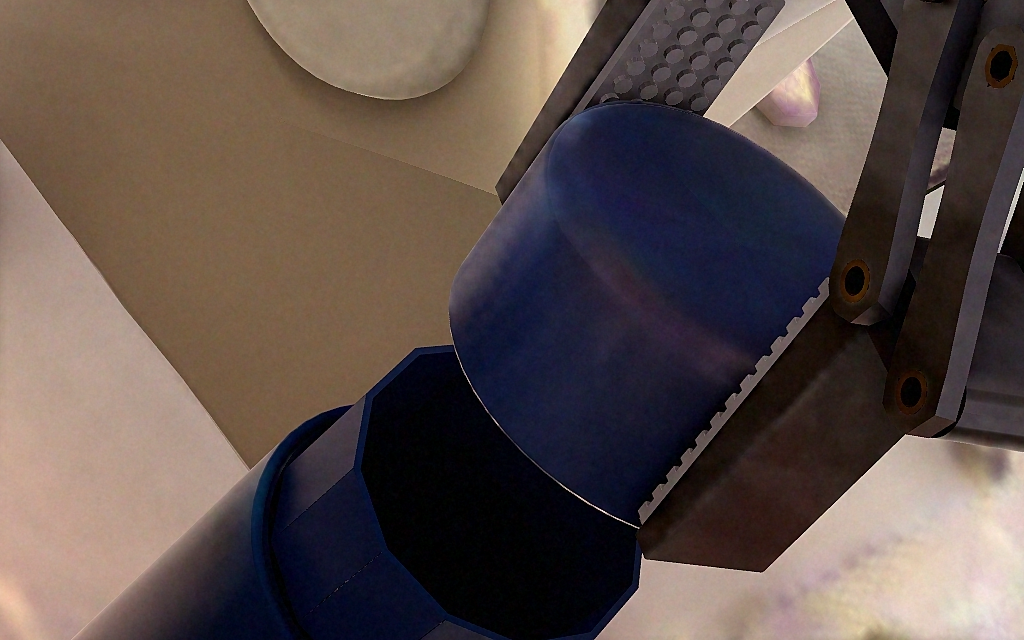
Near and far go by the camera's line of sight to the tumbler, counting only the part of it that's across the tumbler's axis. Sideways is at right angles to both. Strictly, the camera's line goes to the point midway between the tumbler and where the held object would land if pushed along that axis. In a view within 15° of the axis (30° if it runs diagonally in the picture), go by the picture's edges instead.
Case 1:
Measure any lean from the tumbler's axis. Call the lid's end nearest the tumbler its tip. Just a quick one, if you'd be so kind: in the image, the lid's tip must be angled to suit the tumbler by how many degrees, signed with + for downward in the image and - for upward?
-10.8°

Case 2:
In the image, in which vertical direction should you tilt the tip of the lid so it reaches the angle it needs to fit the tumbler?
Up

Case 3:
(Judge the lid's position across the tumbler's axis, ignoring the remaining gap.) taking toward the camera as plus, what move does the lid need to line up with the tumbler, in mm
-3.4 mm

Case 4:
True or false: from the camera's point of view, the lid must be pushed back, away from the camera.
True

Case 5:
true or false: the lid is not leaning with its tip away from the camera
true

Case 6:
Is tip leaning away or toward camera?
toward
